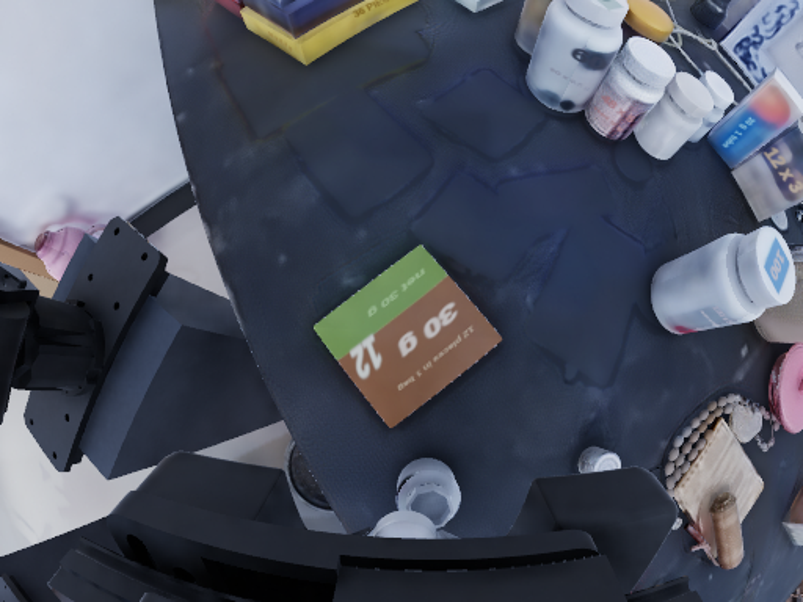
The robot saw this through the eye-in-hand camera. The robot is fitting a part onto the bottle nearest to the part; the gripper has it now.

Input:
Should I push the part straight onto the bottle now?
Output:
Not yet. Swing the part's tail end 4° to the near side, pivoting on its leading end. Move the part 11.6 mm right and 6.2 mm to the near side. Then slide it straight on.
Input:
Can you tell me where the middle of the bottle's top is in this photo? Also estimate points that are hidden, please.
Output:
(430, 509)
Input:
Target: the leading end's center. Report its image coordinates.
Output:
(405, 536)
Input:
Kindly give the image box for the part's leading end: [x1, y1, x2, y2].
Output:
[373, 509, 437, 561]
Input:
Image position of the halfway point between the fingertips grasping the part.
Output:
(402, 537)
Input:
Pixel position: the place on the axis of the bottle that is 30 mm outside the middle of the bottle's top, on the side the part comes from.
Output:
(434, 536)
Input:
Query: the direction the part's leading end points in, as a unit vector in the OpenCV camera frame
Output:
[0.03, 0.11, 0.99]
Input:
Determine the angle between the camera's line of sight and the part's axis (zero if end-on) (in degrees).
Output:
30°
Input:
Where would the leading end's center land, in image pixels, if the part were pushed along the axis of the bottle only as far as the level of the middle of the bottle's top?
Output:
(405, 523)
